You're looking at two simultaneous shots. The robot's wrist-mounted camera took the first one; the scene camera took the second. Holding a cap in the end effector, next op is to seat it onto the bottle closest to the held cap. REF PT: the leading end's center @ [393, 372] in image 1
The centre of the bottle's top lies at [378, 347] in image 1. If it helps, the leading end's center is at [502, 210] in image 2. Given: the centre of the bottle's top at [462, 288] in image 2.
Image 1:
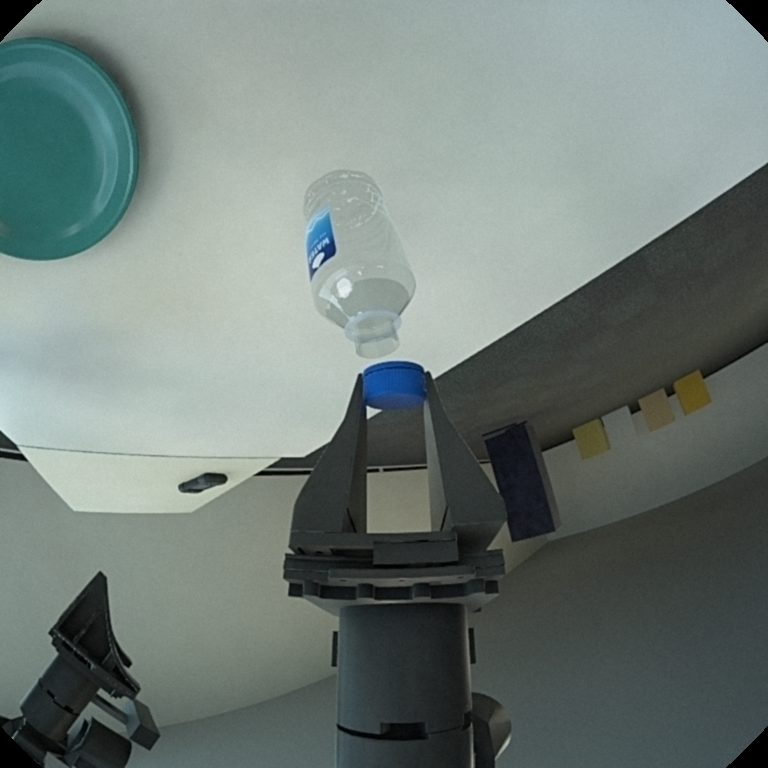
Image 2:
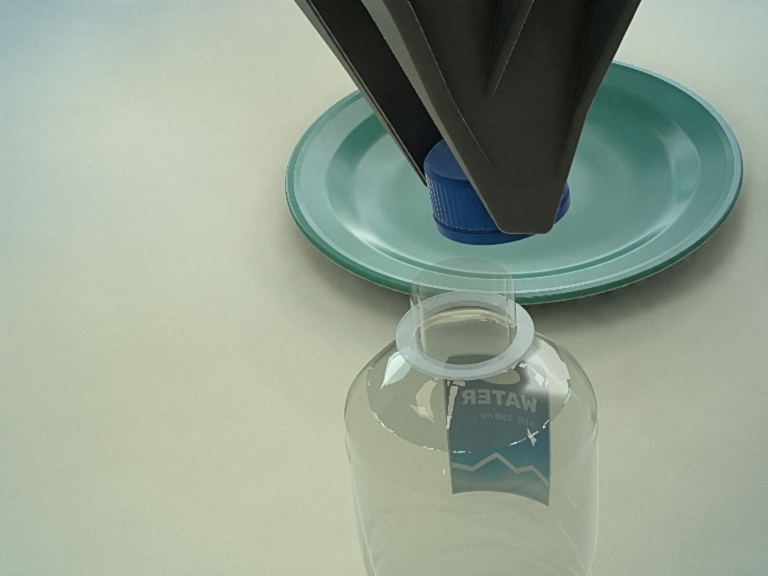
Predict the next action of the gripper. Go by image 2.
Tilt the cap's back end 7.4° right and 6.6° closer to the camera, pivoting on its leading end. Shift the cap 10 mm left and 1 mm closer to the camera. Then slide it straight on.
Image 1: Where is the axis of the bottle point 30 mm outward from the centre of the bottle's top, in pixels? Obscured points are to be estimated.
[390, 399]
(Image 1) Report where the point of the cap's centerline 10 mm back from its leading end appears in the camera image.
[394, 392]
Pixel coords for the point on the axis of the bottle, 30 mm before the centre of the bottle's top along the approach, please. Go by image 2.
[455, 177]
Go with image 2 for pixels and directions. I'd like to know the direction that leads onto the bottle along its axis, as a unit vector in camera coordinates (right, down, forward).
[0.08, 0.80, 0.60]
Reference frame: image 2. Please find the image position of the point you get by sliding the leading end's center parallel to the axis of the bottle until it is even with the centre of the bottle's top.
[505, 283]
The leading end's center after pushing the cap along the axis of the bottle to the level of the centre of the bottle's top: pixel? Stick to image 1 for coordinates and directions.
[384, 337]
